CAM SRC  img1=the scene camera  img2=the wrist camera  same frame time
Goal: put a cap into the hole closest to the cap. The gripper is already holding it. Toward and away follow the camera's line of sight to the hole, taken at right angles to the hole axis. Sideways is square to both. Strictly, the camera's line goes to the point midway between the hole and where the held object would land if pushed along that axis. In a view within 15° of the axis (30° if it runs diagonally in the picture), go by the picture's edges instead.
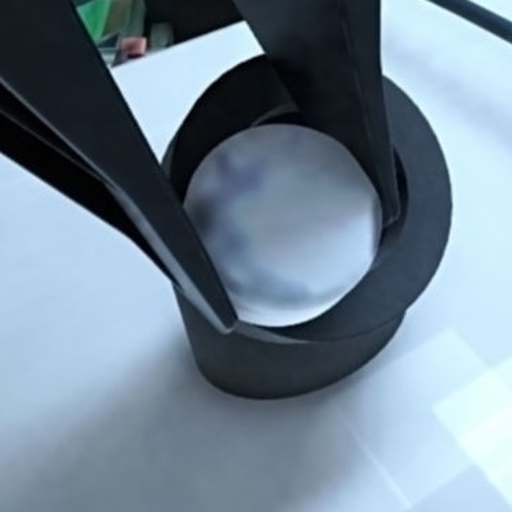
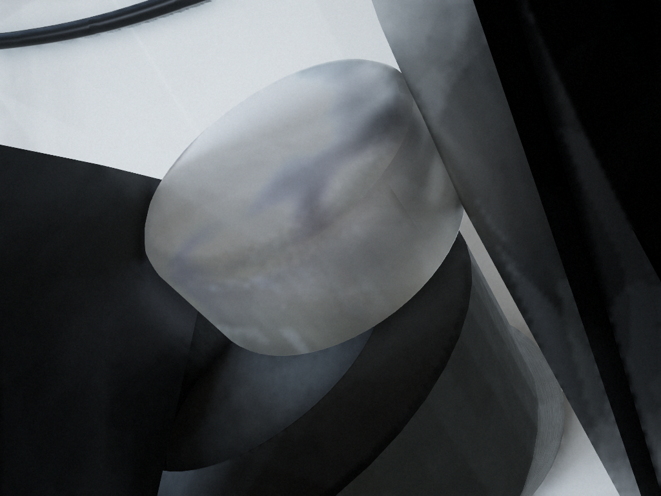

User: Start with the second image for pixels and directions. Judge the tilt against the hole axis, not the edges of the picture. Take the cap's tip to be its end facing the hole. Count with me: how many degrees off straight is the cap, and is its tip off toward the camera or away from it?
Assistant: 10 degrees, away from the camera.
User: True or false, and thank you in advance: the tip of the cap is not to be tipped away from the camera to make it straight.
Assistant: True
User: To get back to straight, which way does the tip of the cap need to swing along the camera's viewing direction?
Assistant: Toward the camera
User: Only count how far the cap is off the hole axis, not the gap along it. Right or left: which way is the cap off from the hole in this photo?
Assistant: It's off to the right.
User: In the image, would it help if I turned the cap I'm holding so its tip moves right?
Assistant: No
